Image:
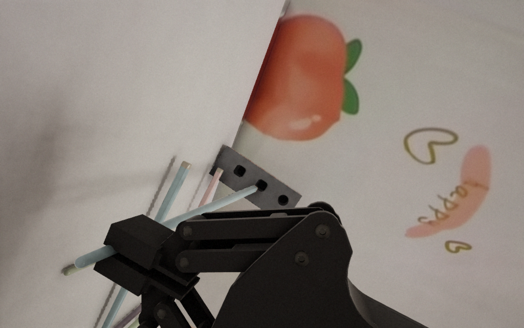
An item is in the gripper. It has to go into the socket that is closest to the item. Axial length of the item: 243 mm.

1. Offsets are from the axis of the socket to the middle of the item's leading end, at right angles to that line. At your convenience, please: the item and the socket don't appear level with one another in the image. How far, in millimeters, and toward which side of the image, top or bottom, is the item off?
Toward the bottom, 3.1 mm

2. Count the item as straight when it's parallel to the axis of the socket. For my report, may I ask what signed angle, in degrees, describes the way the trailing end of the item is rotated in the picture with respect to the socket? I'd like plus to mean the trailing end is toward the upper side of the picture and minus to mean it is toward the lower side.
-2°

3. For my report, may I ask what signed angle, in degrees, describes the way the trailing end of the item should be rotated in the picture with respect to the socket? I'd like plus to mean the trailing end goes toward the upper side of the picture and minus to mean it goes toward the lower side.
+2°

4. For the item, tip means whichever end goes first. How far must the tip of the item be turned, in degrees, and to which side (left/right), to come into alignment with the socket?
6 degrees, left

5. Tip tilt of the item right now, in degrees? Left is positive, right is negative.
-6°

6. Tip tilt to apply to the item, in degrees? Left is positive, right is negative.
+6°

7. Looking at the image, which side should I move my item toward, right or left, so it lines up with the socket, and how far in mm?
Right, 7.1 mm

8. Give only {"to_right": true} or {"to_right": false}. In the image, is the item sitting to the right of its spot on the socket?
{"to_right": false}

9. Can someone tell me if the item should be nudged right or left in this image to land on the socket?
It should be nudged right.
